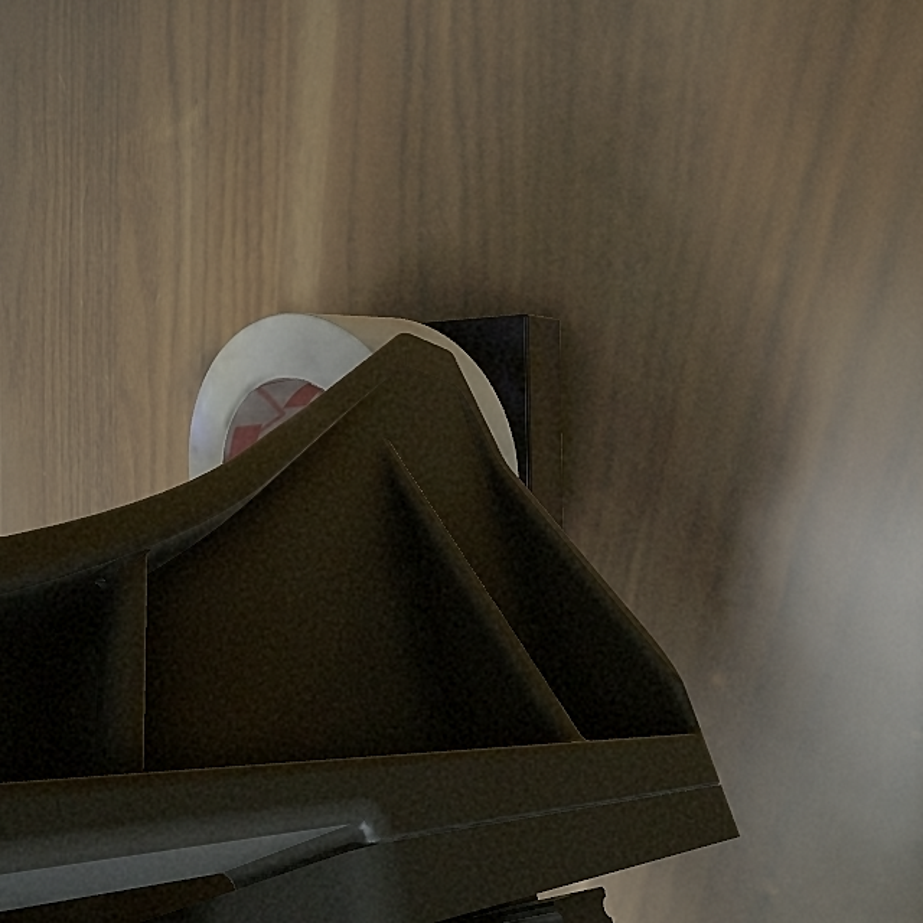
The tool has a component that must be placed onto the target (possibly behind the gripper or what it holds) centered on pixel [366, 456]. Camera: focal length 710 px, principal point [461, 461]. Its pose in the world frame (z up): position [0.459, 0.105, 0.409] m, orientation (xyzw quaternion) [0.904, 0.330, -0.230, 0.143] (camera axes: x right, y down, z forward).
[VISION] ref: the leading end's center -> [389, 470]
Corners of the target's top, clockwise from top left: [232, 336], [528, 311], [533, 606], [246, 563]
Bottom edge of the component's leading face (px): [417, 617]
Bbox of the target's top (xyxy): [232, 311, 533, 606]
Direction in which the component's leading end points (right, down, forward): [0.57, -0.13, 0.81]
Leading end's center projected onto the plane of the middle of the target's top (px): [430, 462]
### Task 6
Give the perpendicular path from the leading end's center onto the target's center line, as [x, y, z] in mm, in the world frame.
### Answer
[-15.6, -11.8, 0.0]
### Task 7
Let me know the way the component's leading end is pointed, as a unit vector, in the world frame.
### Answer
[0.04, 0.07, -1.00]
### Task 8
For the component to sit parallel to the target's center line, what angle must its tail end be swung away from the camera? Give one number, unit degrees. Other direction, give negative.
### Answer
-5
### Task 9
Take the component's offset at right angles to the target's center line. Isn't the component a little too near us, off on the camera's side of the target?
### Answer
Yes
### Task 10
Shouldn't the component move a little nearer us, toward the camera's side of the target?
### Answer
No
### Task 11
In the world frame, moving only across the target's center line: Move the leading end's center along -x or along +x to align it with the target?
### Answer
-x
